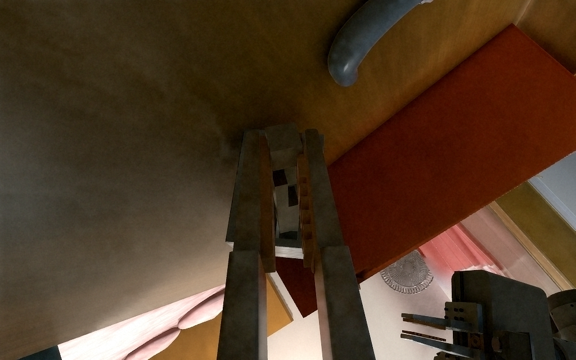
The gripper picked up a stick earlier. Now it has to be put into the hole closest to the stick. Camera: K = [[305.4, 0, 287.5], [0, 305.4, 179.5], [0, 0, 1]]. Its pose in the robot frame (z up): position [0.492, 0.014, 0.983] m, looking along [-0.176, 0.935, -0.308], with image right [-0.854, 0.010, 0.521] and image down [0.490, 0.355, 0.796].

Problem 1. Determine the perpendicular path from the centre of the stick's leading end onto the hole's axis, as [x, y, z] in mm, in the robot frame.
[1.1, 0.0, 1.9]
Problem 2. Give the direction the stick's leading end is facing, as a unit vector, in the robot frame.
[0.06, 0.99, 0.11]
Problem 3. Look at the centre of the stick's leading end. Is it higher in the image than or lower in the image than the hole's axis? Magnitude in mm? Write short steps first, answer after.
Leading end at [287, 223], hole at [287, 228]
Gap along the axis ≈ 2.0 mm
Pushed straight in, it lands at [287, 223]
Its miss has a component of 4.3 px toward the top of the picture
Scale that way ≈ 1.95 px/mm
Offset = 4.3 / 1.95 = 2.2 mm
=> 2.2 mm higher
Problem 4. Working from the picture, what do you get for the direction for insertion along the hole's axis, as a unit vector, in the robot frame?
[0.00, 1.00, 0.00]
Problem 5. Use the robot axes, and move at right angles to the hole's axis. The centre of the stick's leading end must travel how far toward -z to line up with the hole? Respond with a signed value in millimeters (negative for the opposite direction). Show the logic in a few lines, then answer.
Move to the right ≈ 0.0 mm, along [-0.85, 0.00, 0.52]
Move toward the bottom of the picture ≈ 2.2 mm, along [0.52, 0.00, 0.85]
z: 0.0 × 0.52 + 2.2 × 0.85 = 1.9 mm
=> -1.9
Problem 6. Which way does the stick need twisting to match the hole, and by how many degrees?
Clockwise, 19°
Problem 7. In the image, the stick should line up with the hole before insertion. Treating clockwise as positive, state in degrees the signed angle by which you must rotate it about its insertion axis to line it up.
+19°
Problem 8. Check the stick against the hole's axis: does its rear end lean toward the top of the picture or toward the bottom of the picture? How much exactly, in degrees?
7 deg up
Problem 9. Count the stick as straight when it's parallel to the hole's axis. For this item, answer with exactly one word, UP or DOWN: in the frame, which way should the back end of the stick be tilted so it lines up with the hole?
DOWN
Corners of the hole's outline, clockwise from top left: [277, 216], [299, 218], [297, 239], [275, 237]
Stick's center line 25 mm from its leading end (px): [286, 202]
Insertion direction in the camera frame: [0.01, 0.35, 0.93]
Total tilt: 7 deg
